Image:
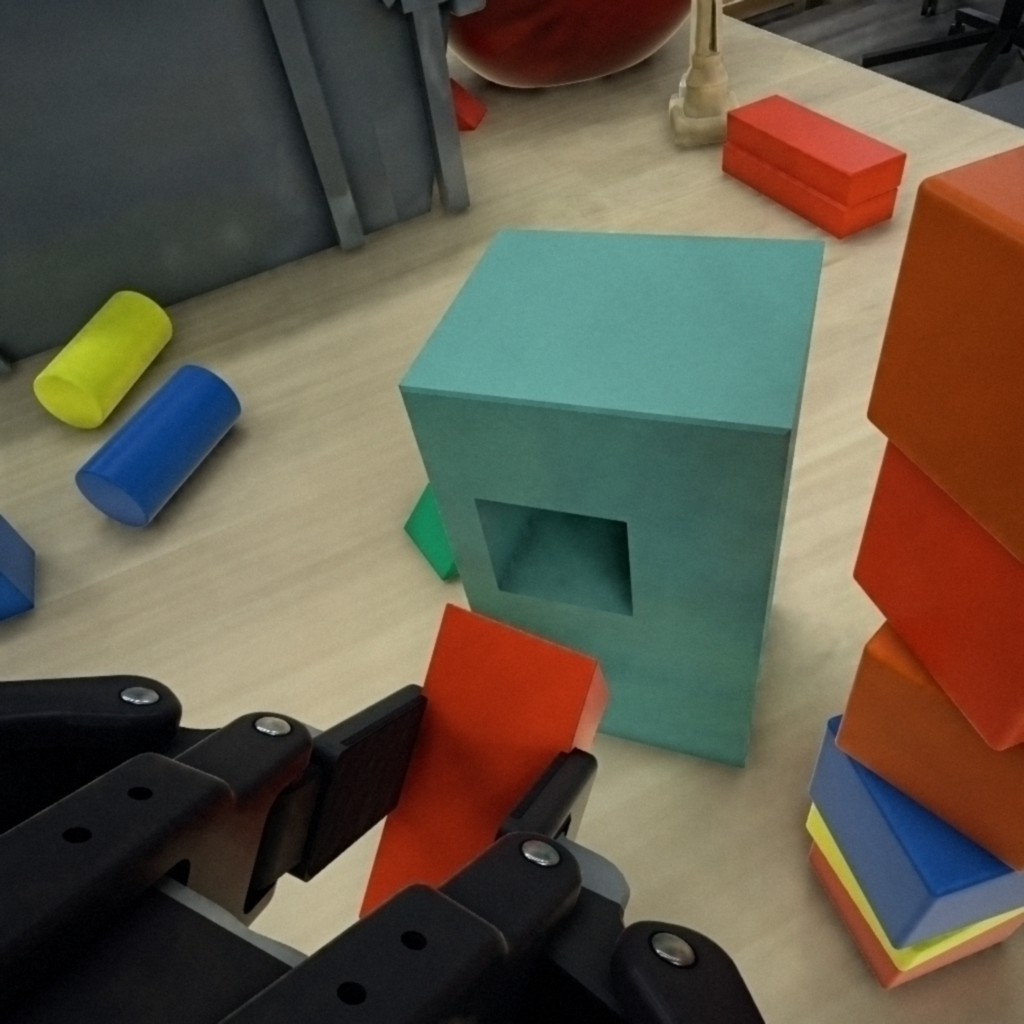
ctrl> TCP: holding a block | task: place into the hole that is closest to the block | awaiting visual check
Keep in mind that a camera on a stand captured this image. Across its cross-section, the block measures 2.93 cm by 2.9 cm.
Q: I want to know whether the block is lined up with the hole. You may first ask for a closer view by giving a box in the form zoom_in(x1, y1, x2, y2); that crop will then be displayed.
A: zoom_in(270, 340, 860, 930)
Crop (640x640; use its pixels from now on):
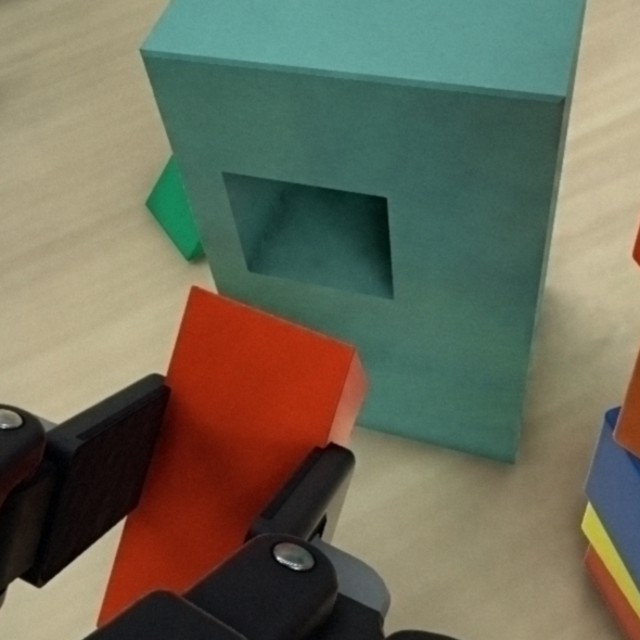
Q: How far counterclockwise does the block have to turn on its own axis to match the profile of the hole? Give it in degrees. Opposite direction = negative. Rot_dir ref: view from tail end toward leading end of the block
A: 5
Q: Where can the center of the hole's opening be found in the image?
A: (310, 238)
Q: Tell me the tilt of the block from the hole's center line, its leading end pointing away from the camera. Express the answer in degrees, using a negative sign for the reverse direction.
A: -19
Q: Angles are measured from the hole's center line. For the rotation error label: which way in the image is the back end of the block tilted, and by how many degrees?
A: Left, 2°
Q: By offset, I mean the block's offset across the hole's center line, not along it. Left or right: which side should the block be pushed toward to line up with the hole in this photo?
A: left
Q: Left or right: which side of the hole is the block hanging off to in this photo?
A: right
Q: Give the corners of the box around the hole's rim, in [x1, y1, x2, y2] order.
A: [221, 171, 394, 300]
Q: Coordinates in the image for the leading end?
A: (285, 336)
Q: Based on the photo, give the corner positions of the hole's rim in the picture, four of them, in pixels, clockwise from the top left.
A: (221, 171), (387, 197), (394, 300), (248, 271)
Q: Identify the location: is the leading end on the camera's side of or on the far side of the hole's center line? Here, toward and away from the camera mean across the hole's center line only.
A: Far side
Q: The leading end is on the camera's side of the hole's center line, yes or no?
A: No
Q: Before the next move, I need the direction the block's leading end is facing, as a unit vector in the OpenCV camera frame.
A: [0.40, -0.86, 0.31]
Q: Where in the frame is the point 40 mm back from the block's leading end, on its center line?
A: (189, 563)
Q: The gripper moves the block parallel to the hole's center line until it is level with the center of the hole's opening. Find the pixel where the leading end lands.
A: (317, 251)
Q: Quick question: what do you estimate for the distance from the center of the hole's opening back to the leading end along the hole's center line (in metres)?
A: 0.019 m
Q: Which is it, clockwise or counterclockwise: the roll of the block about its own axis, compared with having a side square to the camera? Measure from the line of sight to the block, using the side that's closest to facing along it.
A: Counterclockwise
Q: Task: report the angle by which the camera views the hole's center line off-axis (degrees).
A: 55°
